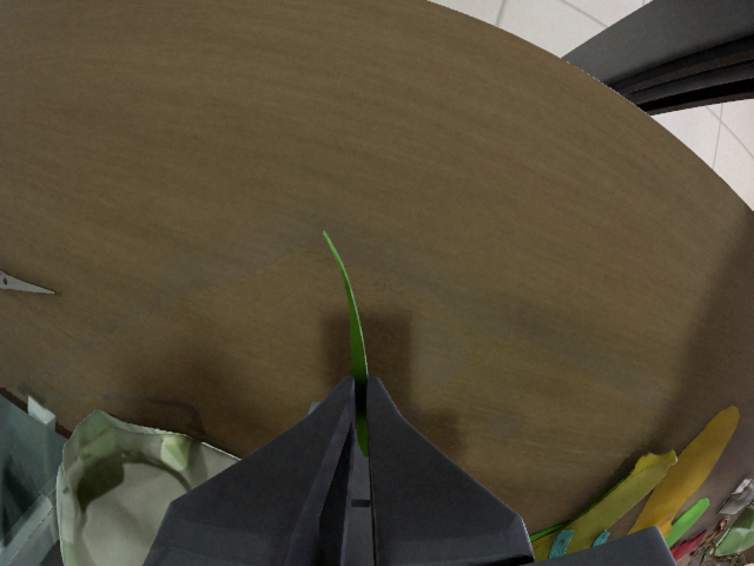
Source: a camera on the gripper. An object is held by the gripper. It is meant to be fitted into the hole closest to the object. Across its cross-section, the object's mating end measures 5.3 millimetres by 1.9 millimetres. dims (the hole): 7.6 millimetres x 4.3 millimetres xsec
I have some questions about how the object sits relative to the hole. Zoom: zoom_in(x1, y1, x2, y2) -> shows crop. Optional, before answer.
zoom_in(270, 360, 440, 530)
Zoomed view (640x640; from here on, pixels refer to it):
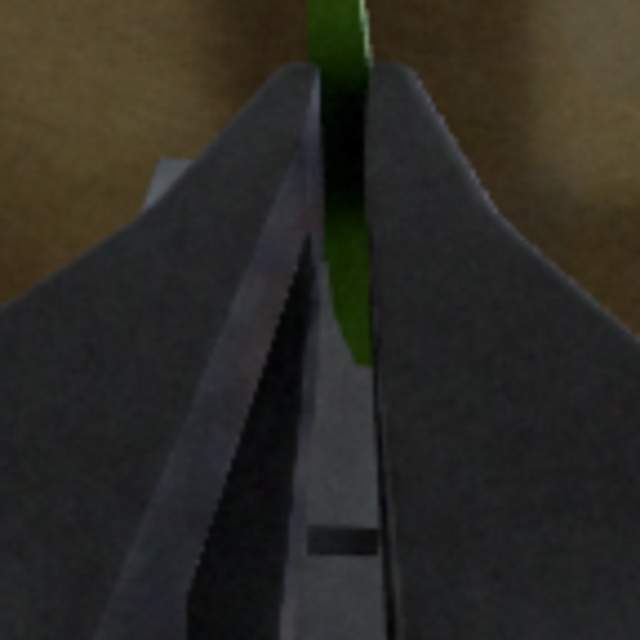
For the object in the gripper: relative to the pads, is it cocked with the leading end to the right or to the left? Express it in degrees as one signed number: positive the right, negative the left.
4
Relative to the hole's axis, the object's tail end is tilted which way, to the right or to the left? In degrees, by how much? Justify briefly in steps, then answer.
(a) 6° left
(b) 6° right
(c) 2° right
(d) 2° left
Leading end at (367, 359)
30 mm back along its center line: (339, 123)
If it were straight, that would be at (373, 104)
The difference has a component of 33.8 px to the left
At about 11.72 px/mm, that's 33.8 / 11.72 = 2.9 mm
Its tail end leans asin(2.9 / 30) = 6° that way, so its leading end points to the right
Answer: a
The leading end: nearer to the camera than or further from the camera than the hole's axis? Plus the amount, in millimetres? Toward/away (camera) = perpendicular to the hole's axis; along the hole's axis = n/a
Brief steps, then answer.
Leading end at (367, 359), hole at (342, 541)
Gap along the axis ≈ 22.3 mm
Pushed straight in, it lands at (364, 506)
Its miss has a component of 34.9 px further from the camera
Scale that way ≈ 6.79 px/mm
Offset = 34.9 / 6.79 = 5.1 mm
Answer: 5.1 mm further
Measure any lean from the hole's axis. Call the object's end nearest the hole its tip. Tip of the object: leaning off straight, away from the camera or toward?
Away
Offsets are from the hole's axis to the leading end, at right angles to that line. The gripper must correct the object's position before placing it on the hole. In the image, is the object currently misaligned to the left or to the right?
To the right
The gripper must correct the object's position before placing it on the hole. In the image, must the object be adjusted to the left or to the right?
To the left
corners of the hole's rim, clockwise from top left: (307, 524), (380, 527), (379, 557), (305, 554)
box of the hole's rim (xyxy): [305, 524, 380, 557]
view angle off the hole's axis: 40°
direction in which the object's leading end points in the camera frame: [0.07, 0.94, 0.34]
